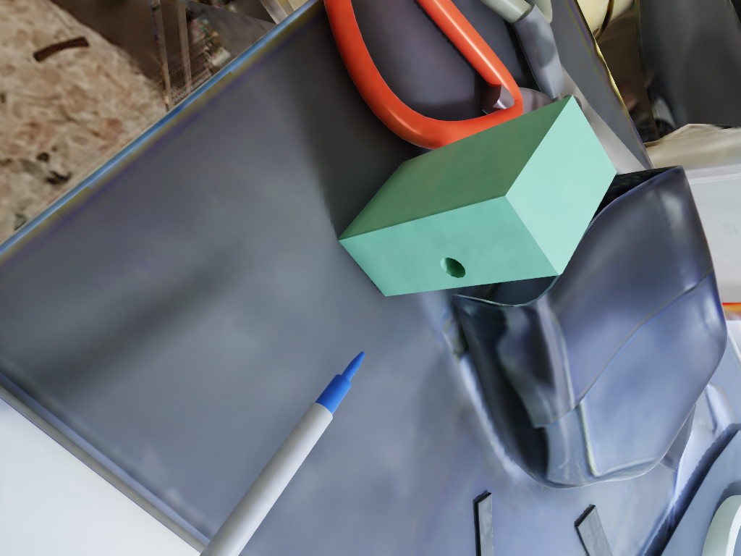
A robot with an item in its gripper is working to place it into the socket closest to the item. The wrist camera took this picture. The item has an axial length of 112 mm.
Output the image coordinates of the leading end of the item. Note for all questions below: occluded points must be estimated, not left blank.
(362, 353)

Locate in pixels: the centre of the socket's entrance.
(452, 267)

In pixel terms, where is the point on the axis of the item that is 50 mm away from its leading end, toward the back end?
(226, 545)

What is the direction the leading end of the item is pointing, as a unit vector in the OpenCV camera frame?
[0.49, -0.62, 0.62]

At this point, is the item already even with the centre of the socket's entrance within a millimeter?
no

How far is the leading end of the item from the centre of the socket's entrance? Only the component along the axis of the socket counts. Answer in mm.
33.6 mm

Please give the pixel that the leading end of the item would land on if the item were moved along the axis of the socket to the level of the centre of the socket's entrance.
(432, 255)

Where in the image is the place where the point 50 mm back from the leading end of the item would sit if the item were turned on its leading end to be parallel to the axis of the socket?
(223, 550)

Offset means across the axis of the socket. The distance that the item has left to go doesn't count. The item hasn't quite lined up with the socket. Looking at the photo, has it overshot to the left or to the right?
It has overshot to the left.

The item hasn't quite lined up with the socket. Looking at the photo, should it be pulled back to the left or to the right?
It should be pulled back to the right.

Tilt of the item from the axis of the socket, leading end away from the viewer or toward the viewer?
away

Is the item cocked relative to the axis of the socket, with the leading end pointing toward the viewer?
no
